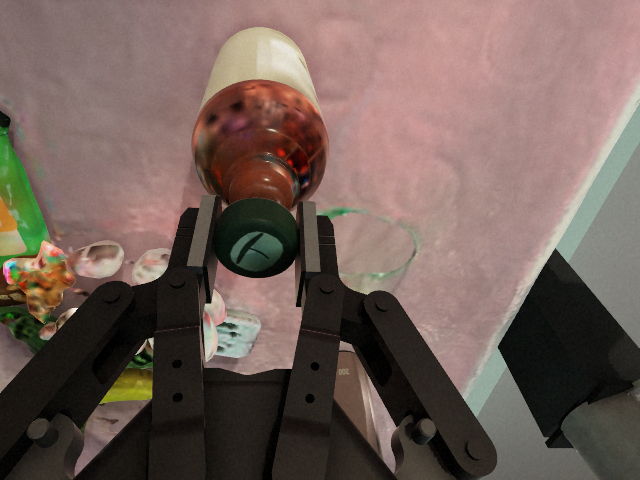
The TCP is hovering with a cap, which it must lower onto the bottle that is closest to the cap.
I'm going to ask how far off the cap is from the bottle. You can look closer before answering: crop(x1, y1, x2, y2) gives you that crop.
crop(200, 170, 330, 300)
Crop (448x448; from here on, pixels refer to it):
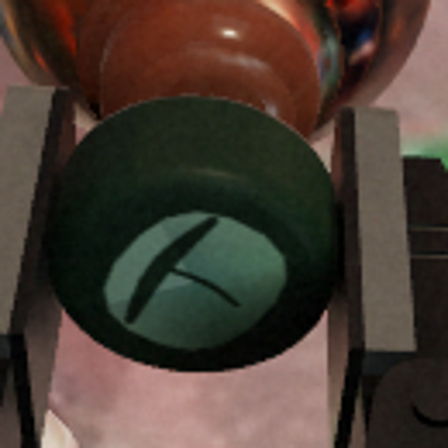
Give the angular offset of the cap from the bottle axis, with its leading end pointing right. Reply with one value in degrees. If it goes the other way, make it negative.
1
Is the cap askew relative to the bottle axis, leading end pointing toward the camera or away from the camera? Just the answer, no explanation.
toward
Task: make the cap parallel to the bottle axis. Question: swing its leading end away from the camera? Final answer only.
yes
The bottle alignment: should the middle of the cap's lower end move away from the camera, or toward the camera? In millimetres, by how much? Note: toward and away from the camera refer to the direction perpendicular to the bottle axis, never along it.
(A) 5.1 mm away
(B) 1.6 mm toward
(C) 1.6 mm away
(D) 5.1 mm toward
D
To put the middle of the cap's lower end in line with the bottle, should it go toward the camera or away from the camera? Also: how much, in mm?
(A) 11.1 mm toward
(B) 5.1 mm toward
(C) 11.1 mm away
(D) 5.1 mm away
B
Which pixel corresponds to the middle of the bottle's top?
x=209, y=126
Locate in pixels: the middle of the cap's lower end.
x=202, y=195
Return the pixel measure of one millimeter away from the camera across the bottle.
7.3
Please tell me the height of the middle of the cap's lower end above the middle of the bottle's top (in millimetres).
6.8 mm
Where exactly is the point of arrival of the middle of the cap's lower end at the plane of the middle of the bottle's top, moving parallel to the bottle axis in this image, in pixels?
x=203, y=162
